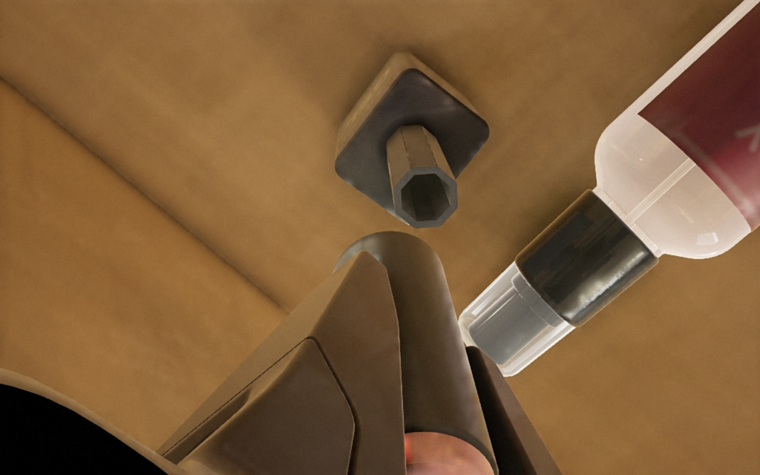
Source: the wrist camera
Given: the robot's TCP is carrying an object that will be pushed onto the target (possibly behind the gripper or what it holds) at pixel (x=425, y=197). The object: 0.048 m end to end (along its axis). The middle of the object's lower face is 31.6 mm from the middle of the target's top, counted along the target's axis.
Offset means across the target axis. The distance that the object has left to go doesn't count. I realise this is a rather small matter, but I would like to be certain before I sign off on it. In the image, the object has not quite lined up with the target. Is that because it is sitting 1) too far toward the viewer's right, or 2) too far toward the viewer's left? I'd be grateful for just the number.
2

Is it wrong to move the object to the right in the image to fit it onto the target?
No

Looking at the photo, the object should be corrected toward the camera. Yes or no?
Yes

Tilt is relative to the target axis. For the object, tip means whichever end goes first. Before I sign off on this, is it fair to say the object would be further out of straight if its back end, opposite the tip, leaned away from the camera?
Yes

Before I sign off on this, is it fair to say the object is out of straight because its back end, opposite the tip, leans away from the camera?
Yes

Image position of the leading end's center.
[388, 282]

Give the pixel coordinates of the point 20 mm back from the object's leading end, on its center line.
[399, 358]

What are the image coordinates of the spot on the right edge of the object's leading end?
[444, 271]

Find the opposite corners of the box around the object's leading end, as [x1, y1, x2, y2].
[331, 231, 444, 330]

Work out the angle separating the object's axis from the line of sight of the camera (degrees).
29

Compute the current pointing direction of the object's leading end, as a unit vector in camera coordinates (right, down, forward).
[-0.06, -0.42, 0.91]

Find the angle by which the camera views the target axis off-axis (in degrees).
18

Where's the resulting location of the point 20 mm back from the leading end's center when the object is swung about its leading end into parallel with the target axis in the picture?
[394, 346]

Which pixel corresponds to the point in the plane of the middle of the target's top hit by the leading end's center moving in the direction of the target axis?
[382, 216]

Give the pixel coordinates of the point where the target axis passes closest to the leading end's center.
[443, 258]
